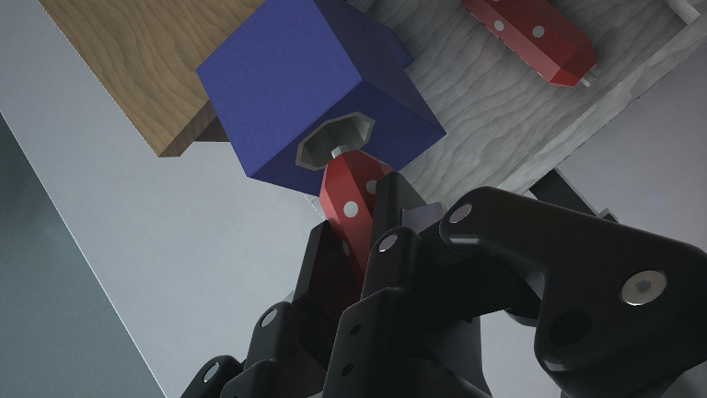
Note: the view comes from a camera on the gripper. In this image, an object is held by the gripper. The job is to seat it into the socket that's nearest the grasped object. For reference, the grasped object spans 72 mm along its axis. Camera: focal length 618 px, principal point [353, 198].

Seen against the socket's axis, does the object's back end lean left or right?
left
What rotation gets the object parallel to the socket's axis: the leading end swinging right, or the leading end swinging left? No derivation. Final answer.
left
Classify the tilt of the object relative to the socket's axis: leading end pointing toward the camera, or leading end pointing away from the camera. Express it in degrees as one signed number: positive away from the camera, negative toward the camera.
-5
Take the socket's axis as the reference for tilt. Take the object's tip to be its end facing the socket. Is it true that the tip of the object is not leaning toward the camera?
No
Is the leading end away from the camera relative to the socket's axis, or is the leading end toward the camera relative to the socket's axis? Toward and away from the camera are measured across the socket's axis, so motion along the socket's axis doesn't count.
toward
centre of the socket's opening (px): [335, 142]
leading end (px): [339, 149]
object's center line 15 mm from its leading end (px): [359, 191]
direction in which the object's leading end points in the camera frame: [-0.40, -0.86, 0.31]
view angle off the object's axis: 67°
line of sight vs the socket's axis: 61°
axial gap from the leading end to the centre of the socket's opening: 4.2 mm
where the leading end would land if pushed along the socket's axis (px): [333, 138]
